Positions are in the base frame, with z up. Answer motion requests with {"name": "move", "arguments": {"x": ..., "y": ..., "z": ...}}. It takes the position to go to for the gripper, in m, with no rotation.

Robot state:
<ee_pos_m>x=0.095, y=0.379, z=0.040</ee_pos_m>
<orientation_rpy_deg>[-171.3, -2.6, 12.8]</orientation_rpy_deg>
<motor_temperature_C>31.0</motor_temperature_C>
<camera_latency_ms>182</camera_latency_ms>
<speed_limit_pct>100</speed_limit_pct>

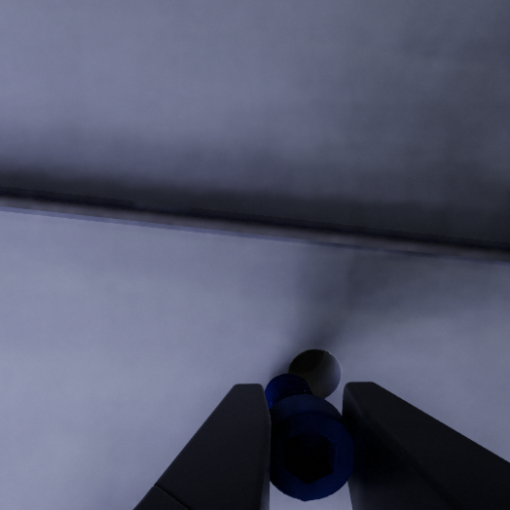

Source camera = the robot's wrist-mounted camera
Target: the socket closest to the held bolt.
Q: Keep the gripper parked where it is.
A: {"name": "move", "arguments": {"x": 0.095, "y": 0.379, "z": 0.040}}
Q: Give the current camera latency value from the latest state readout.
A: 182 ms
